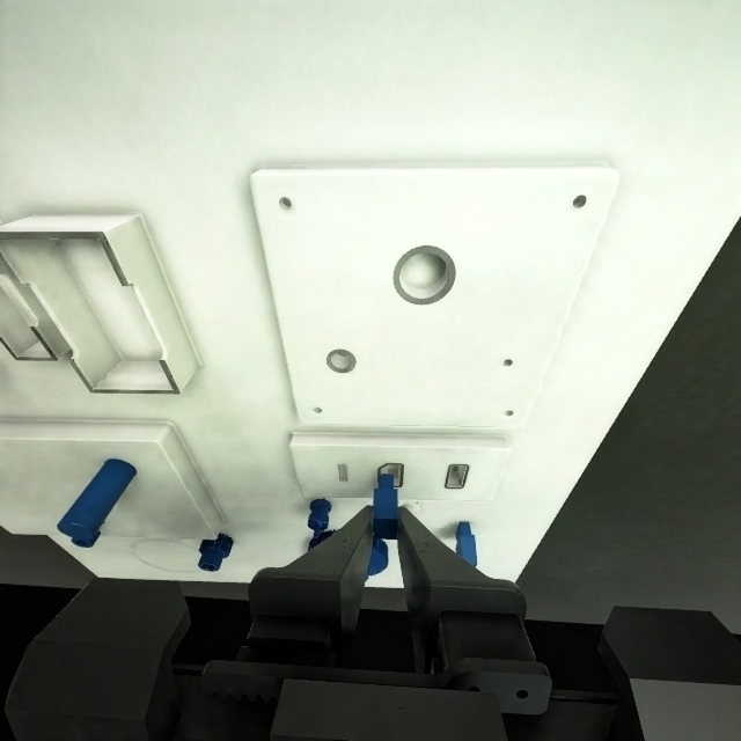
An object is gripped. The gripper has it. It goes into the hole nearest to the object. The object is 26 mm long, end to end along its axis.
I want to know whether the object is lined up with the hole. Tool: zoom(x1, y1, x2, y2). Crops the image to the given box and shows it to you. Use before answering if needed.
zoom(320, 450, 440, 570)
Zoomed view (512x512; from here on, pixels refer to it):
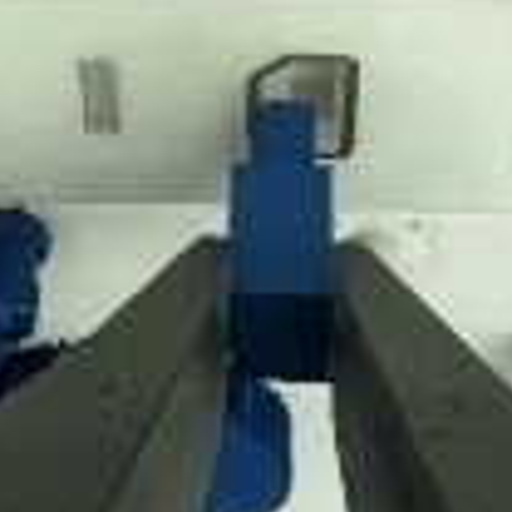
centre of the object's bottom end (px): [284, 137]
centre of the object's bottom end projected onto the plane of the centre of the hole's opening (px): [284, 101]
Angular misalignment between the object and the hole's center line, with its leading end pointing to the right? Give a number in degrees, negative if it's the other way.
1
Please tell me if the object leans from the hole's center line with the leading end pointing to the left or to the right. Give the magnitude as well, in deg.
right, 1°
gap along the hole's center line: 5.5 mm
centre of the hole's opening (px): [301, 108]
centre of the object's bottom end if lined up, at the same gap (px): [302, 145]
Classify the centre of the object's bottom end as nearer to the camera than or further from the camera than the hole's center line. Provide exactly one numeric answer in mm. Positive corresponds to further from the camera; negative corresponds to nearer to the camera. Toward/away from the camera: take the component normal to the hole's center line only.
-1.6
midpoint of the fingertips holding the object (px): [290, 264]
